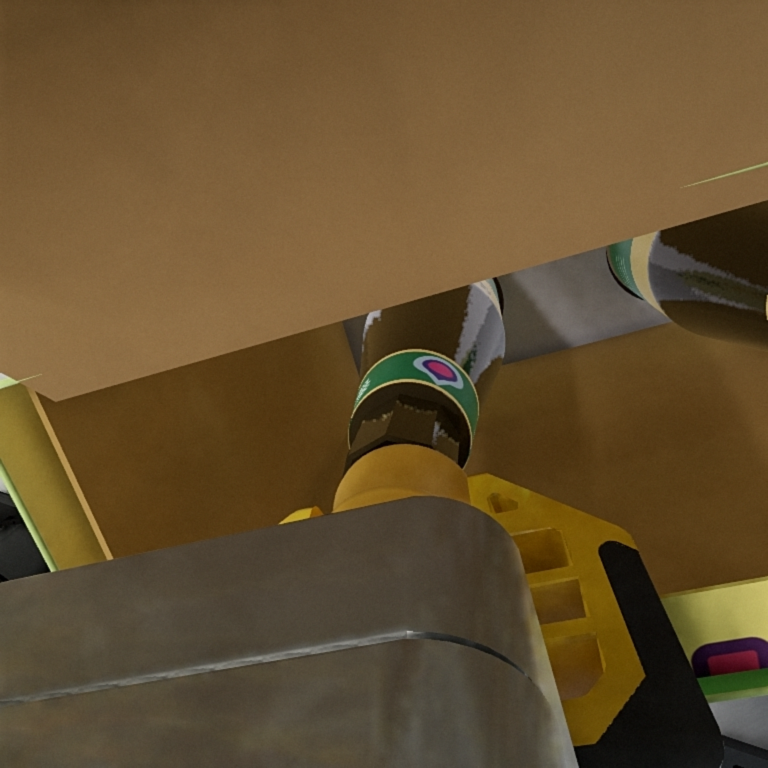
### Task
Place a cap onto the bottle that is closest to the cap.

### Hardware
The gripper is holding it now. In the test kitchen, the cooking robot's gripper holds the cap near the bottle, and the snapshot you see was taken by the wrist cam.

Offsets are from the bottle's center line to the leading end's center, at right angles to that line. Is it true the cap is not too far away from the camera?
No

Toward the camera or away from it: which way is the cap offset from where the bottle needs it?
Away

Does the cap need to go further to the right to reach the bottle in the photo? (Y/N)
N

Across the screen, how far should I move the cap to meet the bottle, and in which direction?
4 mm to the left

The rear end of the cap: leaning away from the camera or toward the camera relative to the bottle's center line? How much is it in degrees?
0 deg

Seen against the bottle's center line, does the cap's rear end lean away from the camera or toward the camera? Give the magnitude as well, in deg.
0 deg

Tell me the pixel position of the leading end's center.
[407, 510]

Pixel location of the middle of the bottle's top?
[396, 490]

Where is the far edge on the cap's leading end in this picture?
[392, 571]

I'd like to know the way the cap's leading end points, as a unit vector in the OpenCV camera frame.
[0.12, -0.29, 0.95]

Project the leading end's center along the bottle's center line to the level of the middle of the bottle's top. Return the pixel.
[407, 506]
